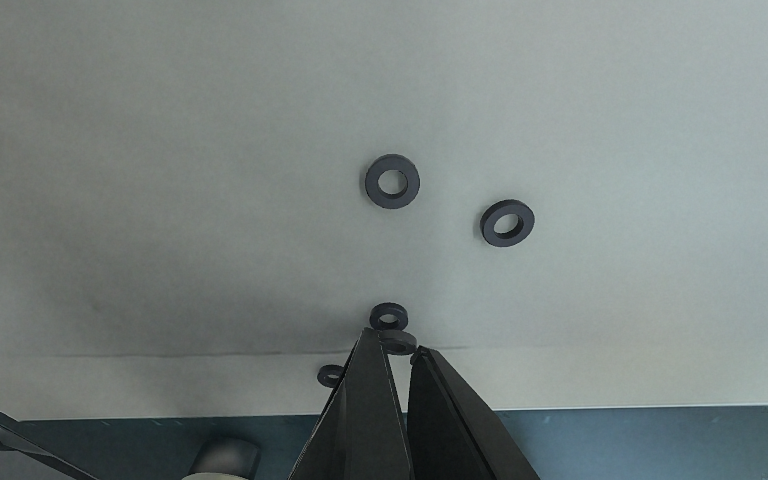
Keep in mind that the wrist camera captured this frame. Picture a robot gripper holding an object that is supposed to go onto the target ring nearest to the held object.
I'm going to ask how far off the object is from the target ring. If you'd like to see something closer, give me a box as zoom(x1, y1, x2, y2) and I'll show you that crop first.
zoom(340, 290, 440, 390)
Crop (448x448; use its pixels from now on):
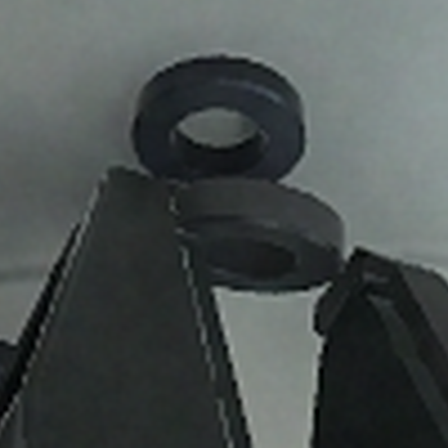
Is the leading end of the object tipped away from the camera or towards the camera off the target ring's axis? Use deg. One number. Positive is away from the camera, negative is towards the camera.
-15
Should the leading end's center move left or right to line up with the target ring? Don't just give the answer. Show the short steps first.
Leading end at (251, 217), target ring at (219, 144)
Gap along the axis ≈ 4.6 mm
Pushed straight on, it lands at (250, 143)
Its miss has a component of 31.0 px right
Scale that way ≈ 18.56 px/mm
Offset = 31.0 / 18.56 = 1.7 mm
=> left
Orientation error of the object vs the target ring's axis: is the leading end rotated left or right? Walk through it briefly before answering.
Leading end at (251, 217)
10 mm back along its center line: (232, 437)
If it were straight, that would be at (255, 414)
The difference has a component of 23.7 px left
At about 22.77 px/mm, that's 23.7 / 22.77 = 1.0 mm
Its tail end leans asin(1.0 / 10) = 6° that way, so its leading end points right
=> right
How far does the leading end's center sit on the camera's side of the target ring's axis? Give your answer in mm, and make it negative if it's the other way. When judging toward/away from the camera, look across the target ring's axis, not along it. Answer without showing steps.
0.0
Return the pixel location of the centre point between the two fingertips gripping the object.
(239, 220)
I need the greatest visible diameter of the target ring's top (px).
176 px
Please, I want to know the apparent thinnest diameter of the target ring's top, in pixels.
119 px
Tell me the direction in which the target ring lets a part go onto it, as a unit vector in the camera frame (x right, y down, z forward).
[0.02, -0.53, 0.85]
